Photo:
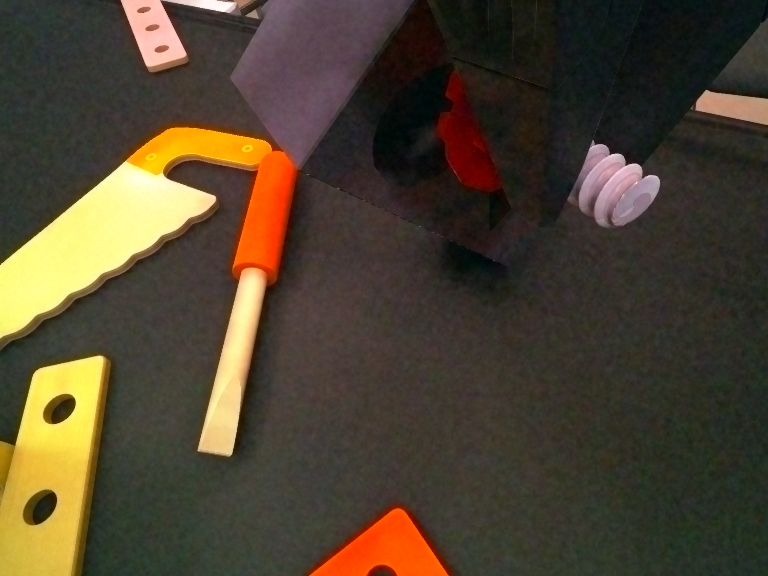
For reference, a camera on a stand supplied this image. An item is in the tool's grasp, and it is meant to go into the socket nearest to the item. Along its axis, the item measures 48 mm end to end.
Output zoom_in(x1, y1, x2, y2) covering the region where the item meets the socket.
zoom_in(260, 0, 720, 460)
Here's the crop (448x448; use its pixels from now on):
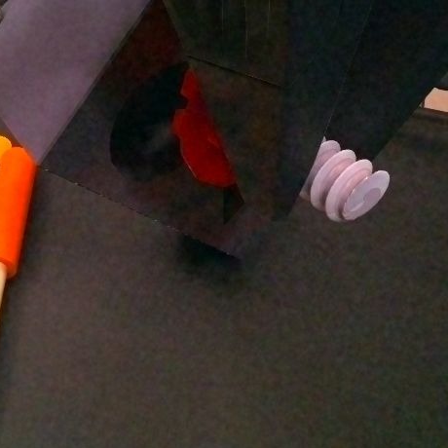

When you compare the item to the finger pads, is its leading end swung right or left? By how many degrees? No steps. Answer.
0°

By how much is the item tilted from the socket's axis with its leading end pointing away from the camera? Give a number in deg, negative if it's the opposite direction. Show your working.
Leading end at (217, 103)
30 mm back along its center line: (295, 155)
If it were straight, that would be at (302, 170)
The difference has a component of 12.8 px towards the camera
At about 2.05 px/mm, that's 12.8 / 2.05 = 6.2 mm
Its back end leans asin(6.2 / 30) = 12° that way, so its leading end points away from the camera
So: 12

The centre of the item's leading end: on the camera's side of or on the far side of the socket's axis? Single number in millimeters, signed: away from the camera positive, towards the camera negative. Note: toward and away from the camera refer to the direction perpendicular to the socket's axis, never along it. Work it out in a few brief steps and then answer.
Leading end at (217, 103), socket at (165, 127)
Gap along the axis ≈ 7.1 mm
Pushed straight in, it lands at (200, 89)
Its miss has a component of 4.4 px away from the camera
Scale that way ≈ 2.47 px/mm
Offset = 4.4 / 2.47 = 1.8 mm
So: 1.8

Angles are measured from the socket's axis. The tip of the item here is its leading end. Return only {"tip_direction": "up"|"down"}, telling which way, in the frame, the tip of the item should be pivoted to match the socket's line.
{"tip_direction": "up"}
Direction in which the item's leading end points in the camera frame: [-0.39, -0.64, 0.67]
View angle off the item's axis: 41°
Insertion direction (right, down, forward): [-0.51, -0.70, 0.50]
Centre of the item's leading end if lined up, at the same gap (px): (180, 141)
